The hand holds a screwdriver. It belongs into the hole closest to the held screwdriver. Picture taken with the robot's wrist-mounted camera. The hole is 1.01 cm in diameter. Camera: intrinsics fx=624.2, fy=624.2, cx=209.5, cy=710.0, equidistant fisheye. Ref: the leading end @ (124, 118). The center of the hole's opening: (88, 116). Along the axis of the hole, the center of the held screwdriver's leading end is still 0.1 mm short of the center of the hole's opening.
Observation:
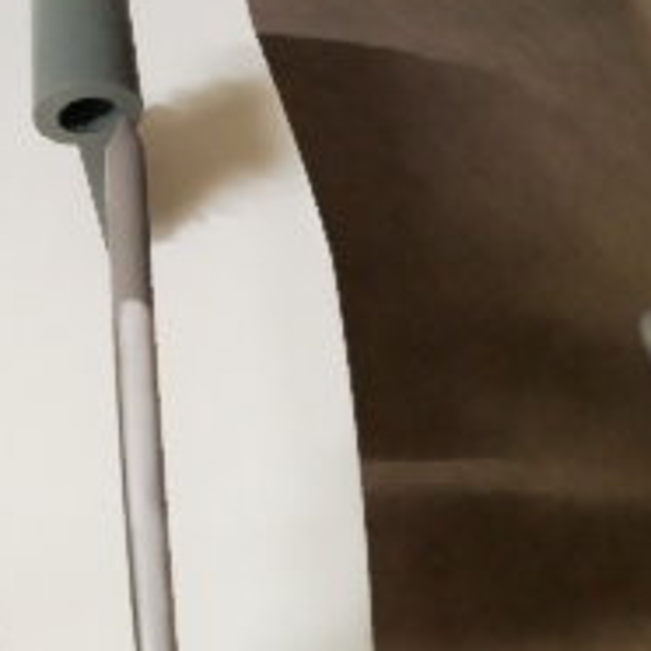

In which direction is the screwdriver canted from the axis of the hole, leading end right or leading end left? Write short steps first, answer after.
Leading end at (124, 118)
50 mm back along its center line: (136, 373)
If it were straight, that would be at (156, 371)
The difference has a component of 19.6 px left
At about 6.94 px/mm, that's 19.6 / 6.94 = 2.8 mm
Its back end leans asin(2.8 / 50) = 3° that way, so its leading end points right
So: right
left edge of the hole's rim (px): (57, 120)
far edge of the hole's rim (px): (90, 133)
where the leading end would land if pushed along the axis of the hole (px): (124, 117)
